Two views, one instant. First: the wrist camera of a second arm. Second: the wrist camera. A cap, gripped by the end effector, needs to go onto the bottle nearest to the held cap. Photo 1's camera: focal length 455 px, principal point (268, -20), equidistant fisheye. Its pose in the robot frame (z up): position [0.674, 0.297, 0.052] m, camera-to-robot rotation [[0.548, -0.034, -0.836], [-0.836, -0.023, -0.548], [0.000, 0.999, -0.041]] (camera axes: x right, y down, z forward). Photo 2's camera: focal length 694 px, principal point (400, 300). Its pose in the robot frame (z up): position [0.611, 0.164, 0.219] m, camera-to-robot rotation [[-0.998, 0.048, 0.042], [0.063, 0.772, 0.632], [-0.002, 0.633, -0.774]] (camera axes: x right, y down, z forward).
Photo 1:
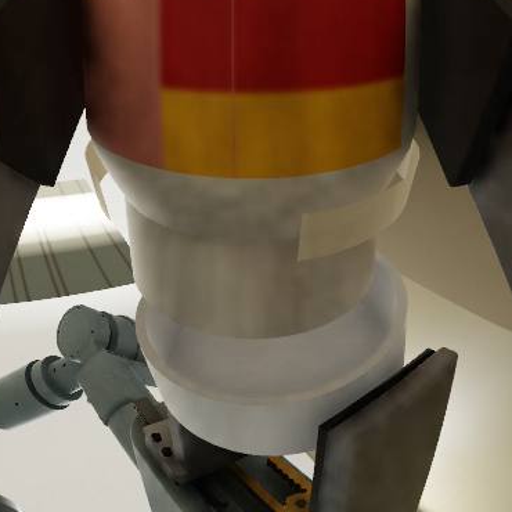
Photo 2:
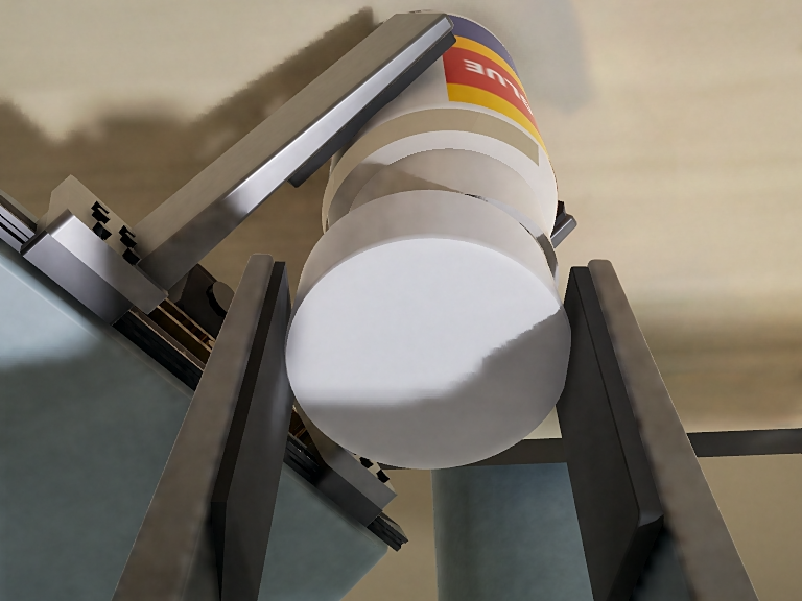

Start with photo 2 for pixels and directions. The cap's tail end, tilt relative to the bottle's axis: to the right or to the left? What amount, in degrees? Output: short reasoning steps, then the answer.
Leading end at (425, 309)
10 mm back along its center line: (426, 336)
If it were straight, that would be at (426, 342)
The difference has a component of 0.4 px to the right
At about 5.17 px/mm, that's 0.4 / 5.17 = 0.1 mm
Its tail end leans asin(0.1 / 10) = 1° that way, so its leading end points to the left
Final answer: 1 degree right
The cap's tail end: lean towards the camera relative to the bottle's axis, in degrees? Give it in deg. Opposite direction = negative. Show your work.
If it were straight, the cap would be seen about 40° from end-on
It's seen about 32° from end-on
Its tail end leans 40 - 32 = 8° nearer to the camera, so its leading end points further from the camera
Final answer: +8
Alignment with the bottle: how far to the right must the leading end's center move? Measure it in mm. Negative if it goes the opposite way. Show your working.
Leading end at (425, 309), bottle at (448, 289)
Gap along the axis ≈ 6.6 mm
Pushed straight on, it lands at (424, 289)
Its miss has a component of 24.1 px to the left
Scale that way ≈ 4.71 px/mm
Offset = 24.1 / 4.71 = 5.1 mm
Final answer: +5.1
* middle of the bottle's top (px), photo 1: (253, 262)
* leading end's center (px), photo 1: (269, 300)
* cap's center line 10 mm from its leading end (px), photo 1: (274, 333)
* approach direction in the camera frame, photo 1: [0.00, -1.00, 0.04]
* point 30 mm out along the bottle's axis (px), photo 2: (457, 393)
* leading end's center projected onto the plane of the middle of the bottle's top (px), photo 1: (269, 274)
